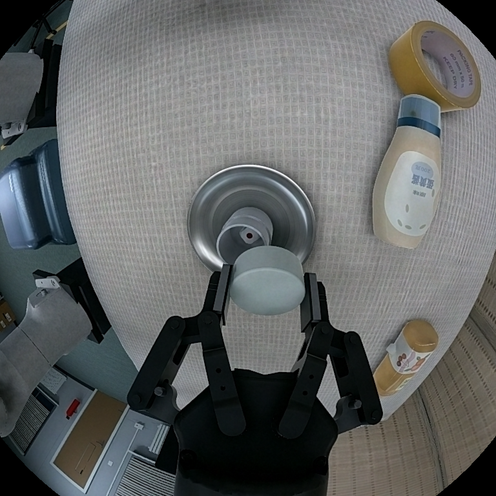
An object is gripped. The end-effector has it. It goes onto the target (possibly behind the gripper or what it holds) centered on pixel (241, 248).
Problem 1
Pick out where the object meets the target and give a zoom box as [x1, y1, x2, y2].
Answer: [170, 180, 380, 390]
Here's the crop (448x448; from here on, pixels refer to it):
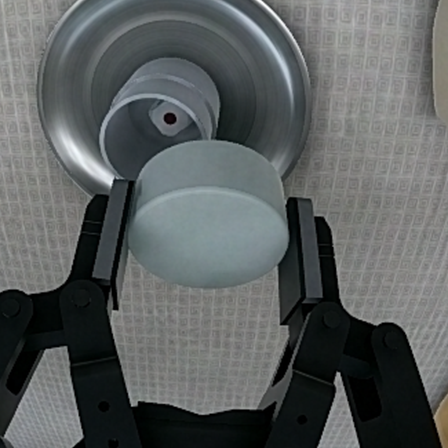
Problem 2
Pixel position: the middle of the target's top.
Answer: (152, 146)
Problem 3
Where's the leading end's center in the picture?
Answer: (209, 196)
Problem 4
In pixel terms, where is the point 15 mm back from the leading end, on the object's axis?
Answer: (208, 229)
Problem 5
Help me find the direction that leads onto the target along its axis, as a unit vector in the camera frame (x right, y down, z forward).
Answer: [0.16, -0.41, 0.90]
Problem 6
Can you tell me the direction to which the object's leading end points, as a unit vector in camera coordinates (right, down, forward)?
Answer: [0.09, -0.64, 0.76]
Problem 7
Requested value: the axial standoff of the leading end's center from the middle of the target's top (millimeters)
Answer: 28.1
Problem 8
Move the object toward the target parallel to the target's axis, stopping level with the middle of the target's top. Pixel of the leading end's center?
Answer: (214, 160)
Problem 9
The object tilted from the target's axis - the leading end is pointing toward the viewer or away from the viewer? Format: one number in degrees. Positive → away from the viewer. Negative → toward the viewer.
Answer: -14
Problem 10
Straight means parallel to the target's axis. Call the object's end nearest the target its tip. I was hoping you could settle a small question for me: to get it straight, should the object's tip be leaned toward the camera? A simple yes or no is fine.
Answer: No
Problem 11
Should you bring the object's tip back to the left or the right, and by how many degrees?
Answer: The right, 7°
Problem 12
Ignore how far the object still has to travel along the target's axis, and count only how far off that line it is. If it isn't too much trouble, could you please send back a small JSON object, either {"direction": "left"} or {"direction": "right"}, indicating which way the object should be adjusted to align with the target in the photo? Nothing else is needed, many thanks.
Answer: {"direction": "left"}
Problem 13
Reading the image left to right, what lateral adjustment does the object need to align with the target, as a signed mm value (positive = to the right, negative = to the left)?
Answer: -25.5 mm
